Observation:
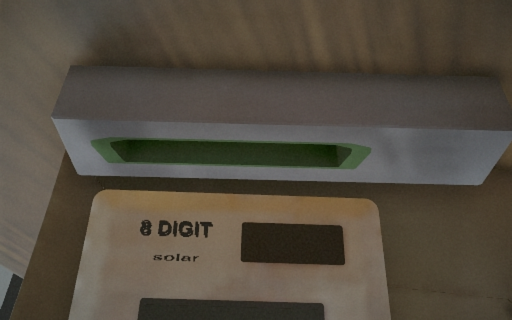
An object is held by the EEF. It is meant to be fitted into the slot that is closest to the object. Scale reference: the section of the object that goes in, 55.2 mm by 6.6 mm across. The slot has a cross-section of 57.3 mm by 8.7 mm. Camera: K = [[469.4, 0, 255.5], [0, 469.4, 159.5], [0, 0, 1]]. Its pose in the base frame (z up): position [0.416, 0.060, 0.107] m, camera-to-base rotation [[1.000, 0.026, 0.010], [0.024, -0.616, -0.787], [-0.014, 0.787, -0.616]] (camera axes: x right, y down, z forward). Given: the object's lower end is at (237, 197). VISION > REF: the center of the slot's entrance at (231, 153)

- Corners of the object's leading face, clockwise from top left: (99, 187), (376, 197), (370, 206), (105, 197)
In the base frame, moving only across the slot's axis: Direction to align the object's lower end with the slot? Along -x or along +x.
-x
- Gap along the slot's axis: 19.3 mm
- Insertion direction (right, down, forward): [0.01, -0.79, 0.62]
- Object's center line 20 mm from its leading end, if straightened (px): (232, 294)
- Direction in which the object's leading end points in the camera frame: [0.02, -0.87, 0.48]
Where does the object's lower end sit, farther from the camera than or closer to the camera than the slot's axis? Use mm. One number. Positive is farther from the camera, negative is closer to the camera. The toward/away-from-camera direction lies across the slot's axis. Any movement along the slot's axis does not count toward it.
-10.4
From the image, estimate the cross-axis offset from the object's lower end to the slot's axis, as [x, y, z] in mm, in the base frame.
[-2.2, -10.3, 0.0]
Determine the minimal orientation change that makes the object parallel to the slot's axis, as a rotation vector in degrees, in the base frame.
[-9, 0, 0]
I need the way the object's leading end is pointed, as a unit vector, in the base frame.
[0.00, 0.16, -0.99]
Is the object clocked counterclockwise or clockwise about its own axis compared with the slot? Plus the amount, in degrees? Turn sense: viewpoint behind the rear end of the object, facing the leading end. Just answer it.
Clockwise, 1°
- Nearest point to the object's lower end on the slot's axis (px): (227, 223)
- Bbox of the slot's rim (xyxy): [115, 139, 351, 166]
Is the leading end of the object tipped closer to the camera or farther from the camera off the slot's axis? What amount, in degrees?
Closer, 9°
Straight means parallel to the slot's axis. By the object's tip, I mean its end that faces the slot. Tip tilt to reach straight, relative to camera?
9° away from the camera.
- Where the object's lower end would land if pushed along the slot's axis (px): (240, 125)
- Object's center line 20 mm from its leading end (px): (232, 299)
